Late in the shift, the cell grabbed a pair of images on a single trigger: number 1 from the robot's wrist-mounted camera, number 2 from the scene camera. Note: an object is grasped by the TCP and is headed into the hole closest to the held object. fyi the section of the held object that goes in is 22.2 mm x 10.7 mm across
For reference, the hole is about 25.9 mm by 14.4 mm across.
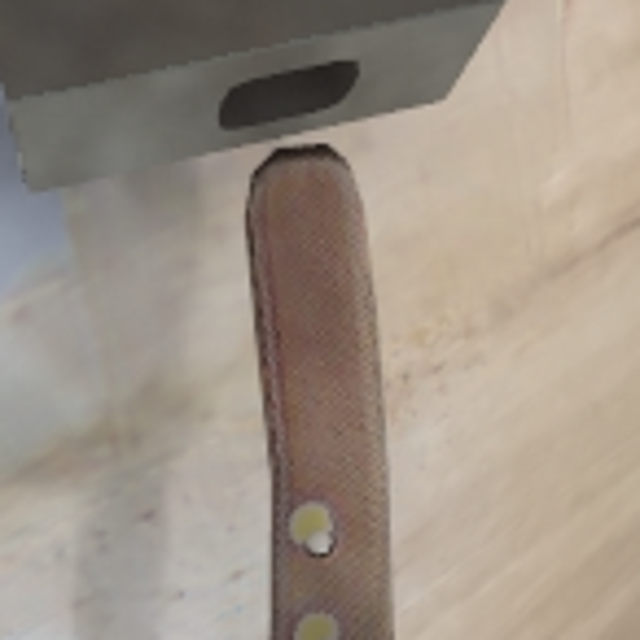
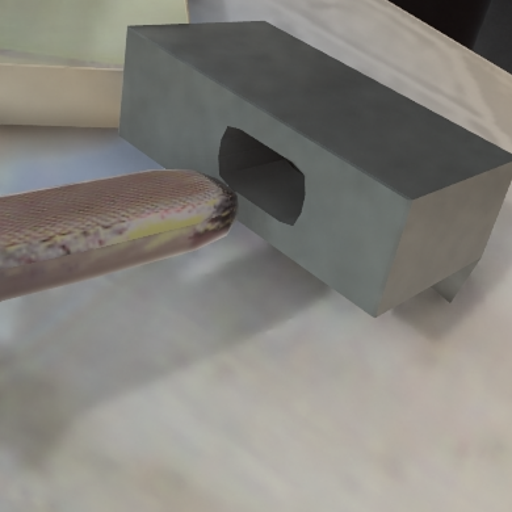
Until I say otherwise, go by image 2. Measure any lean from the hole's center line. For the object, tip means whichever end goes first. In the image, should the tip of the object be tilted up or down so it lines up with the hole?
up
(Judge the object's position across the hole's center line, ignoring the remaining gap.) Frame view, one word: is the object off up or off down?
down
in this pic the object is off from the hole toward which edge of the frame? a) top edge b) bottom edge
b
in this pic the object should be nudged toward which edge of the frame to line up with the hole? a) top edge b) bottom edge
a
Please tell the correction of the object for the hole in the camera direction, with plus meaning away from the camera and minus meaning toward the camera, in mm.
-1.8 mm
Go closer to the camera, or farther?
Closer.
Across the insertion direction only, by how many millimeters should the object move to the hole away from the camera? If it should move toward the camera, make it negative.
-1.8 mm
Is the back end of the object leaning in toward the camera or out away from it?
away
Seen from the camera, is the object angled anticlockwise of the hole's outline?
Yes
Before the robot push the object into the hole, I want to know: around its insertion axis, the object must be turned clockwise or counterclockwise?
Clockwise
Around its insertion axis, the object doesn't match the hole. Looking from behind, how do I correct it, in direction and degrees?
Clockwise by 9°
